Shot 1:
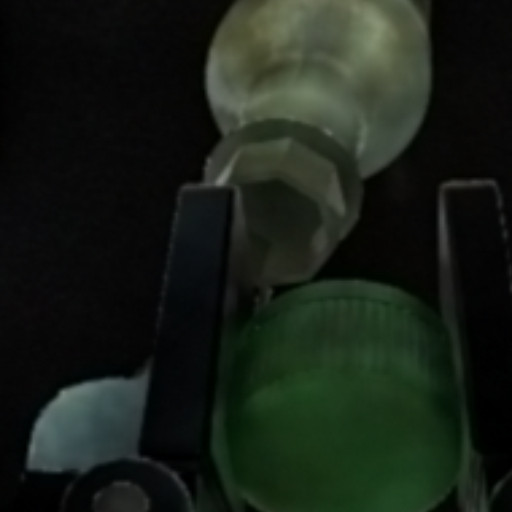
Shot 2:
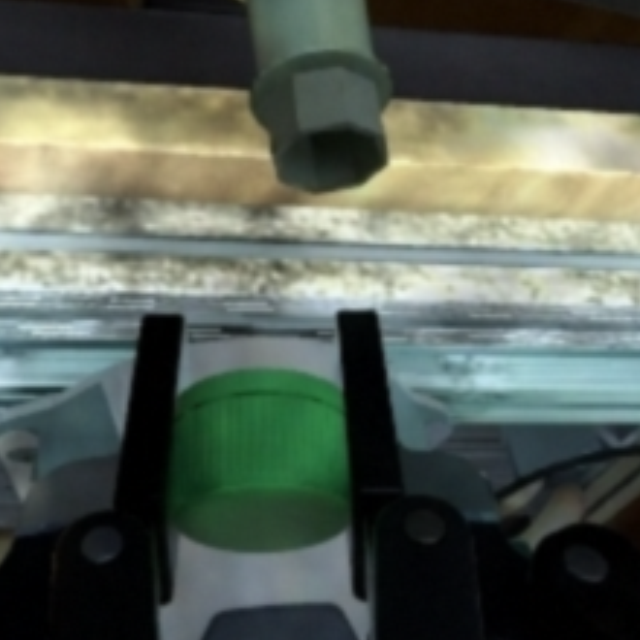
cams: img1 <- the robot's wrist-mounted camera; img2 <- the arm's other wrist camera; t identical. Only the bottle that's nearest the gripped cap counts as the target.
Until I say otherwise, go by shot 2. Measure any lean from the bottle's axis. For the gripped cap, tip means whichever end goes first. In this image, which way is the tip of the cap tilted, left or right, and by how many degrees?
Right, 3 degrees
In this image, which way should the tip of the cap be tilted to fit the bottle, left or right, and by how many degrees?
Left, 3 degrees
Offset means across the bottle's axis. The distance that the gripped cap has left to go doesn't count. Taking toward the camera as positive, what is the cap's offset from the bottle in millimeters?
-2.1 mm
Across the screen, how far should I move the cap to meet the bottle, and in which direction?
15.9 mm to the right
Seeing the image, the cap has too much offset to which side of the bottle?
The left
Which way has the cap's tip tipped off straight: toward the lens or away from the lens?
Away from the lens, by 3°.
